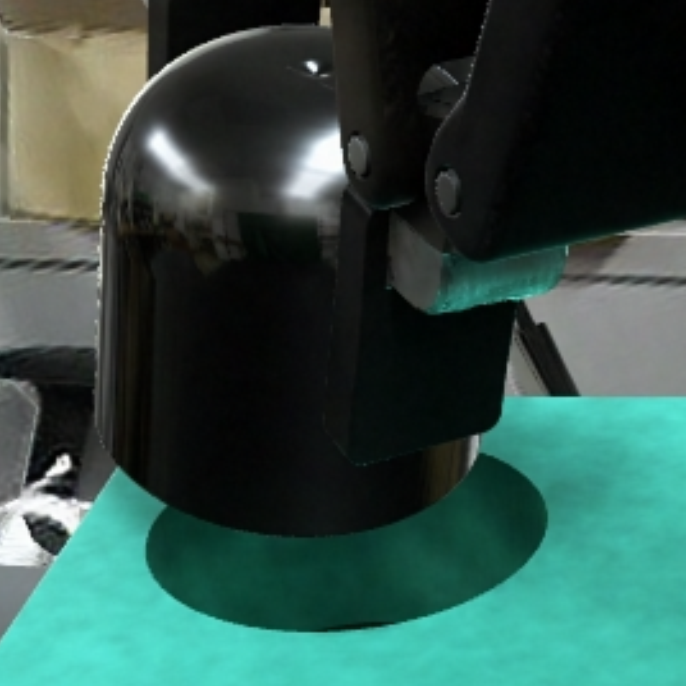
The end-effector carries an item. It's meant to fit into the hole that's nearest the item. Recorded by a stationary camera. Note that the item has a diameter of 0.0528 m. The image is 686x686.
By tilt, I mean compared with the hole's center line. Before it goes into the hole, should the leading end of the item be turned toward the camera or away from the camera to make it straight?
toward

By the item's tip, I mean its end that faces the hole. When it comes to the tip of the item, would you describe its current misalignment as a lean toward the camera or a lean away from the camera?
Away

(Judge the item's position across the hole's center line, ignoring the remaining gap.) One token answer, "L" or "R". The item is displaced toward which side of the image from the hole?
L

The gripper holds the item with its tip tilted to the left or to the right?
The tip is tilted to the left.

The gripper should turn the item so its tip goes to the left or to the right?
So the tip goes to the right.

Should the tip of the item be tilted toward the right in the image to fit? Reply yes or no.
yes

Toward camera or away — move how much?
11.3 mm toward the camera.

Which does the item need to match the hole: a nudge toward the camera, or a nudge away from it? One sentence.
It needs a nudge toward the camera.

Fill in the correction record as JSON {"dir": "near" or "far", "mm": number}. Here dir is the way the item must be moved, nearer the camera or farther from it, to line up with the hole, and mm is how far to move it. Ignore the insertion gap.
{"dir": "near", "mm": 11.3}
